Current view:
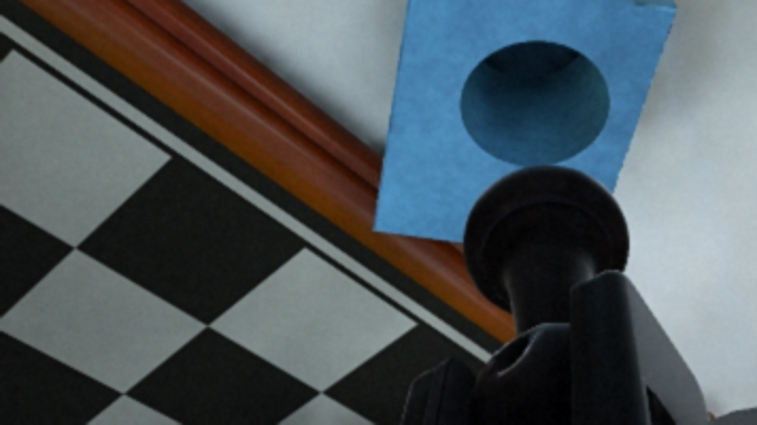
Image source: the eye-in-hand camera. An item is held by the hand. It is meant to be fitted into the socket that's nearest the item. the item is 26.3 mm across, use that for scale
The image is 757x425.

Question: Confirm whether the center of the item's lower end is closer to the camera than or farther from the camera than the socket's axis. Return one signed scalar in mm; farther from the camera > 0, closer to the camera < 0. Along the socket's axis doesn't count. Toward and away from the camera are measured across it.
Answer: +4.4
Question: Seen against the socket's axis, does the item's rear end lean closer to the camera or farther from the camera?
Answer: closer
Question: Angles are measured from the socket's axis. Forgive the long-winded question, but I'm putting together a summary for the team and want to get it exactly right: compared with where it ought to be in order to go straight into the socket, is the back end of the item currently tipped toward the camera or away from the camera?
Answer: Toward
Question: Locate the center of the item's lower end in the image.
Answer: (545, 234)
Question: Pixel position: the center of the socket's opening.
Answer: (535, 106)
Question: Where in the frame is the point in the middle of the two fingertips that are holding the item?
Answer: (558, 382)
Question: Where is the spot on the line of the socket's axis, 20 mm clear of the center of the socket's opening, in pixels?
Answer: (539, 171)
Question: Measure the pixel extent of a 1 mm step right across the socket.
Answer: 5.3
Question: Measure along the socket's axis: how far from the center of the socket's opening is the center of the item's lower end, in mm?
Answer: 31.0 mm
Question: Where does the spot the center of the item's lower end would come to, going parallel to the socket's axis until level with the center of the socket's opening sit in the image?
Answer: (537, 125)
